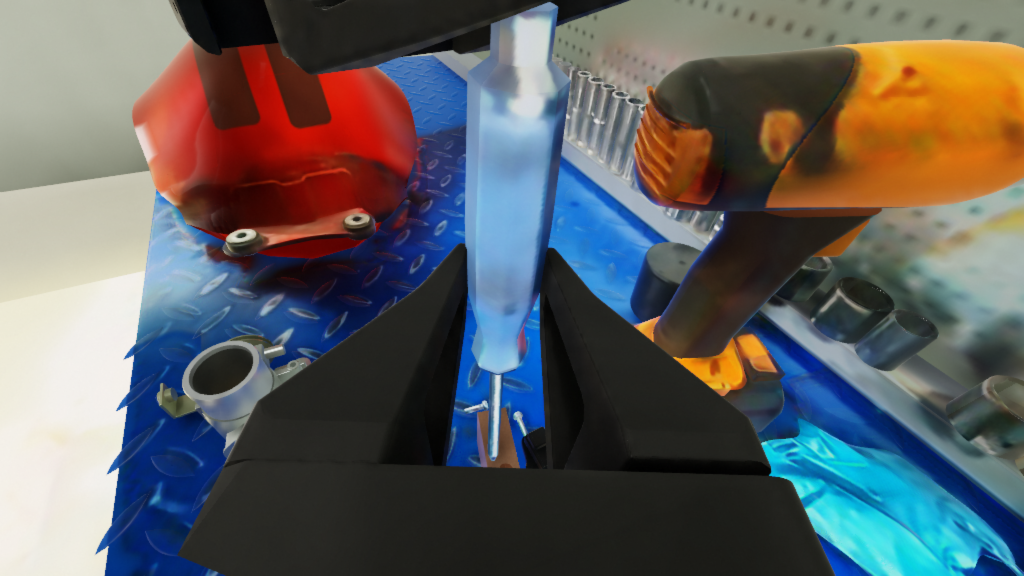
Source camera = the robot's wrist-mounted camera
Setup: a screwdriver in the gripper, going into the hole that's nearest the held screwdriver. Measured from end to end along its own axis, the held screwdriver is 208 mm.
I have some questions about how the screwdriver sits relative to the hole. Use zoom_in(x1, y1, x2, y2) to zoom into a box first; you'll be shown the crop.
zoom_in(440, 410, 540, 510)
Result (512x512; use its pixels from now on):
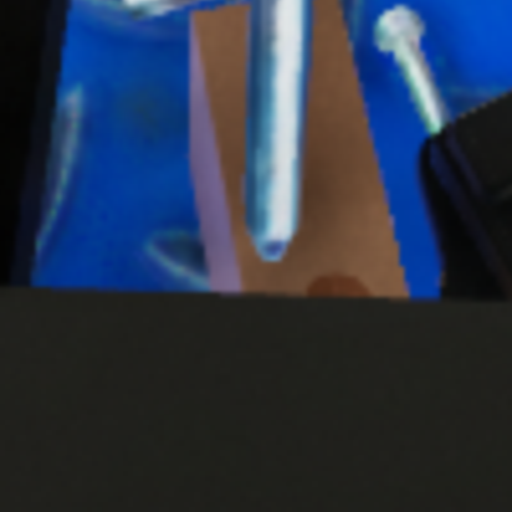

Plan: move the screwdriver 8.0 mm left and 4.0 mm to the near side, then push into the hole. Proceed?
No. That move goes the wrong way. Shift the screwdriver 8.0 mm right and 4.0 mm to the near side. Then guide it straight in.

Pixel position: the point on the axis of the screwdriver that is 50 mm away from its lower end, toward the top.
(286, 27)

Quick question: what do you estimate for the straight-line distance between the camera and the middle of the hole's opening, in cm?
23.6 cm

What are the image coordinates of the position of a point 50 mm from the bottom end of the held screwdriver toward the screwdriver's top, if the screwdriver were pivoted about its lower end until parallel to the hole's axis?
(290, 27)

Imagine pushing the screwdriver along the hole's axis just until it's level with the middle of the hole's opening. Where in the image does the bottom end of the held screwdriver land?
(270, 253)
